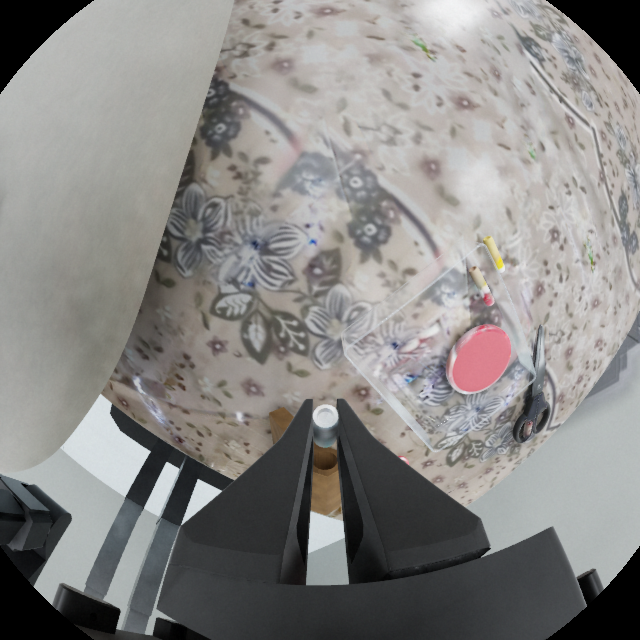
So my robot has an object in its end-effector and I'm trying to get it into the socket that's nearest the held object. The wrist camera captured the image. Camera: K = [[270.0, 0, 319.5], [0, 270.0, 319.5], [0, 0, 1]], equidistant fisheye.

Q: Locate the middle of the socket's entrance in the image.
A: [324, 460]
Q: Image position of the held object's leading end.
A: [324, 437]
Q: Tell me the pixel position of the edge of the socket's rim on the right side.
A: [337, 460]
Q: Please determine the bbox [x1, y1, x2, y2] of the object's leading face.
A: [313, 426, 336, 448]
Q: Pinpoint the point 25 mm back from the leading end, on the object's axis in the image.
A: [325, 419]
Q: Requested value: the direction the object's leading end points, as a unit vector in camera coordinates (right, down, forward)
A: [0.01, 0.66, 0.75]
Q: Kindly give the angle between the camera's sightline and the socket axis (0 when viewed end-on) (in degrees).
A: 39 degrees
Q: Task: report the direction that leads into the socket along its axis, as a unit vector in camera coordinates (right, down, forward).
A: [0.00, 0.93, 0.36]
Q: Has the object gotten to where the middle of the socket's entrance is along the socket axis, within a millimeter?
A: No
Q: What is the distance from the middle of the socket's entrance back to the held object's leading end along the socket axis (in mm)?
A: 16.8 mm
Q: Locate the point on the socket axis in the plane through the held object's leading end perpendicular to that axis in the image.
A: [325, 437]
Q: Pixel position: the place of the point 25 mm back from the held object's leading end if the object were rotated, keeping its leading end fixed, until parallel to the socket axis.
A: [325, 394]
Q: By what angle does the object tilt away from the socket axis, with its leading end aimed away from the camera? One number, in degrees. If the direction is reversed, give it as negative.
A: 28
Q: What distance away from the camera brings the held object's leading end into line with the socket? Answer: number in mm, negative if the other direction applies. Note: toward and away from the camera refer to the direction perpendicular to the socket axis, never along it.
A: -0.3
